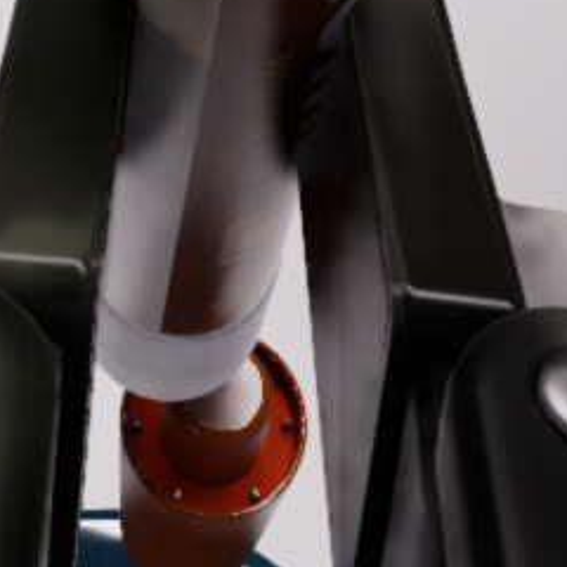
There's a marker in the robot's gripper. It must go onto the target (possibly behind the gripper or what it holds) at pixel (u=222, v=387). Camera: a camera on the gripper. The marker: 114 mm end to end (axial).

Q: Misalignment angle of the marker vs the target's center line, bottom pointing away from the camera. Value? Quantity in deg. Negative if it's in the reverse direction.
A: 12

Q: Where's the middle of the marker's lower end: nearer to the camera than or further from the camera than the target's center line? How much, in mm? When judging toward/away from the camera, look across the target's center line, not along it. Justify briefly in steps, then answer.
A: Bottom at [171, 299], target at [222, 387]
Gap along the axis ≈ 7.4 mm
Pushed straight on, it lands at [162, 341]
Its miss has a component of 28.7 px further from the camera
Scale that way ≈ 10.0 px/mm
Offset = 28.7 / 10.0 = 2.9 mm
So: 2.9 mm further
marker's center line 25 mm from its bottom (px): [191, 194]
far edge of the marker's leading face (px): [194, 207]
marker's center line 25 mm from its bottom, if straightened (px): [205, 137]
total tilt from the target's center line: 12°
